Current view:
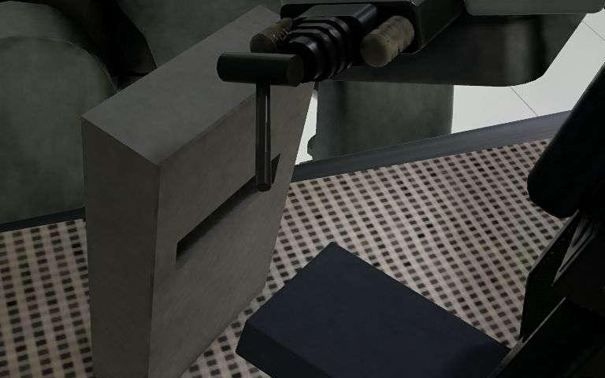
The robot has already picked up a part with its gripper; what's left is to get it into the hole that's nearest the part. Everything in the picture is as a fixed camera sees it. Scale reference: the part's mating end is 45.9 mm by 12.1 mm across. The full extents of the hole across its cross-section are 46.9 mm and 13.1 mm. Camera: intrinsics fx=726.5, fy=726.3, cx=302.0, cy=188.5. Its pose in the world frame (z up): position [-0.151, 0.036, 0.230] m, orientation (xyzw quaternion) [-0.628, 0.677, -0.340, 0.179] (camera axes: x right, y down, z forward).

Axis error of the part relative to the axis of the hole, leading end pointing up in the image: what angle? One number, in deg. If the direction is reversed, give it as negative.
-1
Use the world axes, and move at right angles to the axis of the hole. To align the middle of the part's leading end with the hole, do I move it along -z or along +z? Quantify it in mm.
6 mm +z
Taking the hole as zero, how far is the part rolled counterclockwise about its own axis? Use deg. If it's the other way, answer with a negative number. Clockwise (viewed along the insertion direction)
-12
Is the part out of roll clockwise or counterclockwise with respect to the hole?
clockwise
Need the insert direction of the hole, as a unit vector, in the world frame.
[0.67, 0.74, 0.00]
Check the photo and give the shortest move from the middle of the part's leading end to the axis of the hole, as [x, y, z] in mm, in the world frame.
[6.2, -5.7, 6.2]
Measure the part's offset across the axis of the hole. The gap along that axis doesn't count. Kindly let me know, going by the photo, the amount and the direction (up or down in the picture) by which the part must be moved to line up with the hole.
Up, 10 mm
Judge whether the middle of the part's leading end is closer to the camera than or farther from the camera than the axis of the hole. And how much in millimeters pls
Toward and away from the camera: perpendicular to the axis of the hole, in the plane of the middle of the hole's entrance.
0 mm
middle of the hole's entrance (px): (230, 210)
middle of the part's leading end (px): (286, 292)
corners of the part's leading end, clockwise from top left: (244, 320), (331, 239), (319, 269), (233, 353)
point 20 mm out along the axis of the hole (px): (287, 247)
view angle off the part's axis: 77 degrees
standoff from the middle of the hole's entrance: 27 mm
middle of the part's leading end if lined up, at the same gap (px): (307, 260)
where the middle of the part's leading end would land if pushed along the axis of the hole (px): (209, 240)
